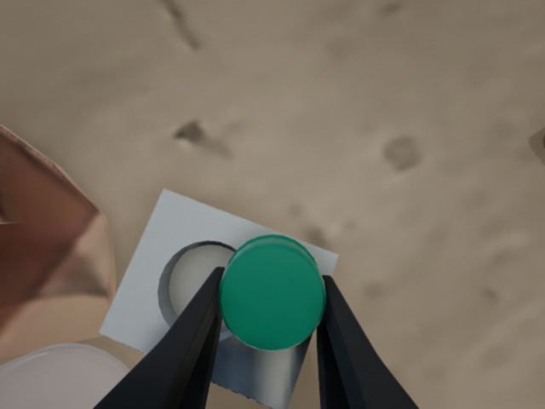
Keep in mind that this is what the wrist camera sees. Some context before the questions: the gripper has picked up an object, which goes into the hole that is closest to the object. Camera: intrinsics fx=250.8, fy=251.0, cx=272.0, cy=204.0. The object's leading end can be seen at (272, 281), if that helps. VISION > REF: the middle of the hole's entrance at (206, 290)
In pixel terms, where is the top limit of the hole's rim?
(208, 240)
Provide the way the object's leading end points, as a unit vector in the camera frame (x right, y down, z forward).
[0.00, 0.02, 1.00]
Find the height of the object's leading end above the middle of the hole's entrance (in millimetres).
8.4 mm
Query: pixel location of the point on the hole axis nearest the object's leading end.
(200, 294)
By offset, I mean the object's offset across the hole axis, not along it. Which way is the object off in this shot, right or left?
It's off to the right.
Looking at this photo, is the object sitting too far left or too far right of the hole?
It's sitting too far right.
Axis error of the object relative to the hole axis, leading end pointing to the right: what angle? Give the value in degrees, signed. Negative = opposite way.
-1.0
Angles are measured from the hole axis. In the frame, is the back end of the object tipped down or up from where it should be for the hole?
down
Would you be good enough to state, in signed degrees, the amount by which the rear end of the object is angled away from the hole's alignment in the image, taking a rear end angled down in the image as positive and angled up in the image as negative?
+7.5°
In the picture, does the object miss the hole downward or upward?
It misses upward in the picture.
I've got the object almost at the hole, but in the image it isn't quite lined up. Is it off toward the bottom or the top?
top
